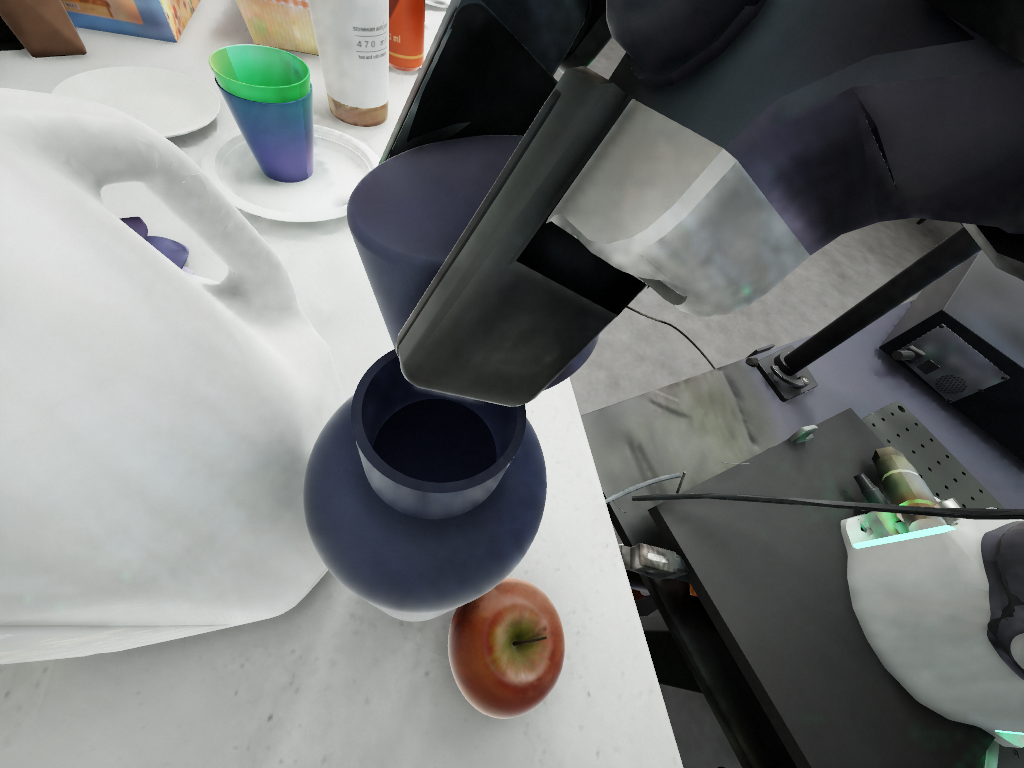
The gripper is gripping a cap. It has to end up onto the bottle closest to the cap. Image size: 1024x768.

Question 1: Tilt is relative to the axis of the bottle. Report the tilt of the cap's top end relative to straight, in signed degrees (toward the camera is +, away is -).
-5°
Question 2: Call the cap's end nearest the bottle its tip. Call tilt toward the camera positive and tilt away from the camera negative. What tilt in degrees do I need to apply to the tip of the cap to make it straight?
-5°
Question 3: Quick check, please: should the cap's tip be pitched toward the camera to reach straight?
No
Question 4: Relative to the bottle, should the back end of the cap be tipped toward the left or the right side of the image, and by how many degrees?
Toward the right side, 14 degrees
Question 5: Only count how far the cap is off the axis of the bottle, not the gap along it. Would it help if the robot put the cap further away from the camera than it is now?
No
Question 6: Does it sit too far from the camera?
Yes.
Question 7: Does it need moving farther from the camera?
No.
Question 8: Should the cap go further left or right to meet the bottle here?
left
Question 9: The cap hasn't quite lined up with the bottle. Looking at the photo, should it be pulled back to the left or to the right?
It should be pulled back to the left.
